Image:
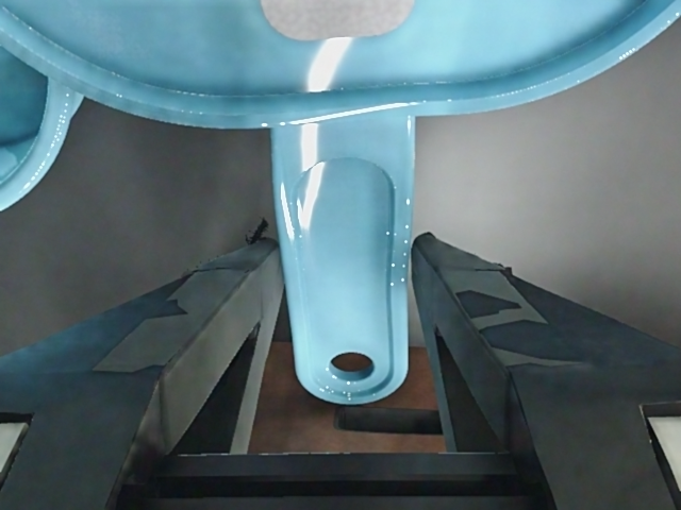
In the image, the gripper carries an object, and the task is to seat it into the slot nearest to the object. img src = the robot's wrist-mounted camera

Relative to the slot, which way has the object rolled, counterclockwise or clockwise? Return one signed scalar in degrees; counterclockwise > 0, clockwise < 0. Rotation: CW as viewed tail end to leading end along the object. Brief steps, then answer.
Across its leading end, its midline runs from (327, 395) to (375, 395)
Matched to the slot, that would run from (327, 393) to (375, 396)
So it's rolled about 4° counterclockwise
=> 4
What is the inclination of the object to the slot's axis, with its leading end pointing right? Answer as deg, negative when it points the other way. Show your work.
Leading end at (351, 395)
50 mm back along its center line: (349, 252)
If it were straight, that would be at (346, 231)
The difference has a component of 3.5 px right
At about 4.76 px/mm, that's 3.5 / 4.76 = 0.7 mm
Its tail end leans asin(0.7 / 50) = 1° that way, so its leading end points left
=> -1
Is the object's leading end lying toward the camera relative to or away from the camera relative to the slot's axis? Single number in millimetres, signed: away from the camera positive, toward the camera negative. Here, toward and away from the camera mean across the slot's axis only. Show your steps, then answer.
Leading end at (351, 395), slot at (393, 420)
Gap along the axis ≈ 5.8 mm
Pushed straight in, it lands at (351, 411)
Its miss has a component of 9.8 px away from the camera
Scale that way ≈ 2.98 px/mm
Offset = 9.8 / 2.98 = 3.3 mm
=> 3.3
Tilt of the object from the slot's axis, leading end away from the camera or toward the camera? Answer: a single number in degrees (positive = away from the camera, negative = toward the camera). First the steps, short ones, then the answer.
If it were straight, the object would be seen about 44° from end-on
It's seen about 35° from end-on
Its tail end leans 44 - 35 = 9° toward the camera, so its leading end points away from the camera
=> 9
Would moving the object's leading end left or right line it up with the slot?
right
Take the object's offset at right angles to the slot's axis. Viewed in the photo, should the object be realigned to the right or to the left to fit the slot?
Right
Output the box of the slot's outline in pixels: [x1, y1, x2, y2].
[337, 406, 449, 435]
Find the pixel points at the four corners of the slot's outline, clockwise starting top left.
(340, 406), (448, 411), (449, 435), (337, 430)
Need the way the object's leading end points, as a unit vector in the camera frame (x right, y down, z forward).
[0.02, 0.72, 0.70]
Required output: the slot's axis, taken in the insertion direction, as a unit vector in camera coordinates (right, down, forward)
[0.03, 0.81, 0.59]
